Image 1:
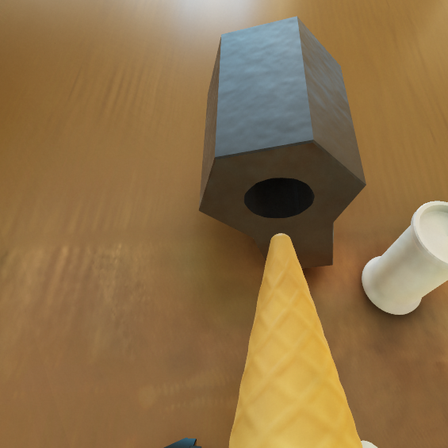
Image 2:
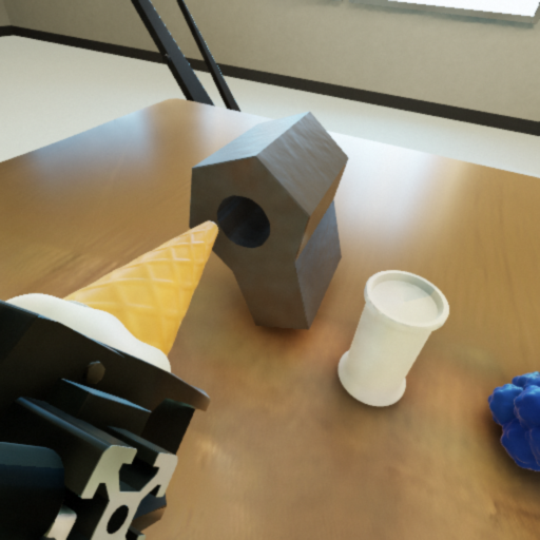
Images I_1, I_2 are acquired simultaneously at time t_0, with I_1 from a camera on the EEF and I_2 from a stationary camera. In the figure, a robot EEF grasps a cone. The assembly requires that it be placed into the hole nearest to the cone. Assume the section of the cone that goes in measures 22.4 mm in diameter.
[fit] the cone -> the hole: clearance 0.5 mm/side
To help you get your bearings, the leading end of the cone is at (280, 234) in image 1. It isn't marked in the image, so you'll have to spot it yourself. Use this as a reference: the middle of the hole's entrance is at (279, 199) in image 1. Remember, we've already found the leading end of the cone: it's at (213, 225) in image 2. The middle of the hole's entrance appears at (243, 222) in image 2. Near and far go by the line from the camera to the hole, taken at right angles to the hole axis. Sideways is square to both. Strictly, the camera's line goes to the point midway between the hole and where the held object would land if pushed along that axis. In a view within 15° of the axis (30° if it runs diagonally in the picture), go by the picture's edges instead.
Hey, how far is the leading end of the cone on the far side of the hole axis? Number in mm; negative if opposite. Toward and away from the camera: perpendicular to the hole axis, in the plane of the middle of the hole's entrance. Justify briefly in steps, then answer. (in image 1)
Image 1: leading end at (280, 234), hole at (279, 199)
Image 2: leading end at (213, 225), hole at (243, 222)
Let g be the gap along the axis, d the offset away from image 1's camera, and s the offset to the right in image 1
s ≈ -0.3 mm
In image 1 it looks 10.0 mm out along the axis: 0.82 g + 0.58 d = 10.0
In image 2 it looks -6.7 mm across the axis (right is positive): 0.73 d + 0.68 s = -6.7
Solving: g = 18.5 mm, d = -8.9 mm
Answer: -8.9

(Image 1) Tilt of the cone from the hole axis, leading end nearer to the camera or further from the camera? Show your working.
If it were straight, the cone would be seen about 60° from end-on
It's seen about 64° from end-on
Its rear end leans 64 - 60 = 4° further from the camera, so its leading end points nearer to the camera
Answer: Nearer

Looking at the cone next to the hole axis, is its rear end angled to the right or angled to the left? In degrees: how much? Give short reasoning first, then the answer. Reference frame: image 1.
Leading end at (280, 234)
50 mm back along its center line: (293, 436)
If it were straight, that would be at (292, 436)
The difference has a component of 1.5 px to the right
At about 4.59 px/mm, that's 1.5 / 4.59 = 0.3 mm
Its rear end leans asin(0.3 / 50) = 0° that way
Answer: 0 degrees

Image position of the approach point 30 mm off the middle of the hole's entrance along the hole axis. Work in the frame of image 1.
(284, 284)

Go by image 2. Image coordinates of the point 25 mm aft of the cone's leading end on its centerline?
(172, 271)

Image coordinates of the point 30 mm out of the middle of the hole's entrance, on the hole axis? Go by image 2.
(203, 265)

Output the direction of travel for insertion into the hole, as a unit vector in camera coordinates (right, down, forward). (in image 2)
[0.39, -0.57, 0.72]

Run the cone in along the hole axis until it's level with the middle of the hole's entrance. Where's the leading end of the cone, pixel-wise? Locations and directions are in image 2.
(238, 202)

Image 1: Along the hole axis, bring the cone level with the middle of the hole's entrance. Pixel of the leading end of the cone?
(277, 183)

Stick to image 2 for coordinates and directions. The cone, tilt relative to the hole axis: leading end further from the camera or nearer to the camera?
Nearer

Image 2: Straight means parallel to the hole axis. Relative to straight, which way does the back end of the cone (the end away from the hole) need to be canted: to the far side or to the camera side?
Camera side
